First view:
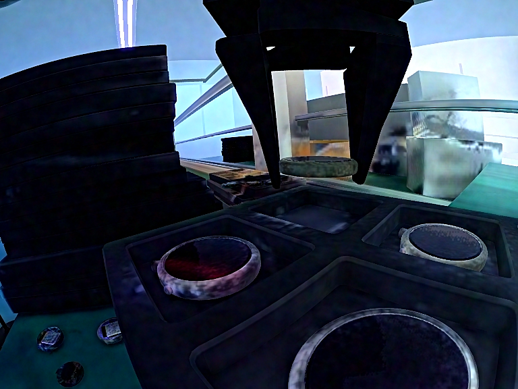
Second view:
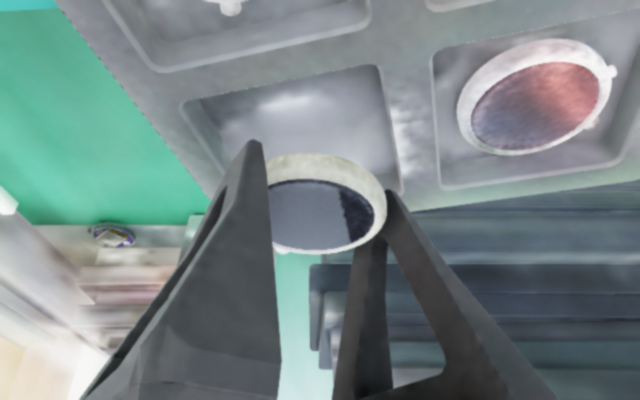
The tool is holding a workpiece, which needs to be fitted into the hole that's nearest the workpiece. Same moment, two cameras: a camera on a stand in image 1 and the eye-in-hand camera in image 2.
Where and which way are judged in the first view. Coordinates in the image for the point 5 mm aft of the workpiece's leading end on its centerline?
(317, 164)

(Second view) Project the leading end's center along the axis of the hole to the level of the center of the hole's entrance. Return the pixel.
(311, 147)

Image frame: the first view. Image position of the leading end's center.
(317, 173)

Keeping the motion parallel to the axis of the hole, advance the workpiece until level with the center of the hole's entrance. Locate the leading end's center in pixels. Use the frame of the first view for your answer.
(318, 207)

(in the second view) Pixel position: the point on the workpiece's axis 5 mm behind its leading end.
(310, 210)

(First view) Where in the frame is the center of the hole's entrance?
(317, 205)

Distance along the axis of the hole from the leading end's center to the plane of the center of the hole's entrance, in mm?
21 mm

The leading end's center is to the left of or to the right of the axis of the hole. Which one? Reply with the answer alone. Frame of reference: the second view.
right

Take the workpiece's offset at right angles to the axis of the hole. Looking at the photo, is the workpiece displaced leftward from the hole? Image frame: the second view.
No

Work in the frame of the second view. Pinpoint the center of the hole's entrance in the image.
(304, 155)

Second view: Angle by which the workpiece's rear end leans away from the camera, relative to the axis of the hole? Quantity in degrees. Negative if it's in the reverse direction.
-1

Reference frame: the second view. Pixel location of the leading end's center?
(311, 197)

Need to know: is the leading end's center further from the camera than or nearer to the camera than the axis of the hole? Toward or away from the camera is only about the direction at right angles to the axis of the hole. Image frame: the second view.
nearer

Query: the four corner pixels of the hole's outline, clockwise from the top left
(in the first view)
(245, 208), (306, 189), (384, 201), (336, 234)

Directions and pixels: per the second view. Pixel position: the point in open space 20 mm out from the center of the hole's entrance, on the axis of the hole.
(302, 204)

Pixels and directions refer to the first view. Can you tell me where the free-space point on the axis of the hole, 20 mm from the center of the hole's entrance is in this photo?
(316, 172)

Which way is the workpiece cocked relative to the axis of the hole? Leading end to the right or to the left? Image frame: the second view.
right

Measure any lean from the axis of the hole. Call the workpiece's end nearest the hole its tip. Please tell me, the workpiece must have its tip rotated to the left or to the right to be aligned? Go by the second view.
To the left.
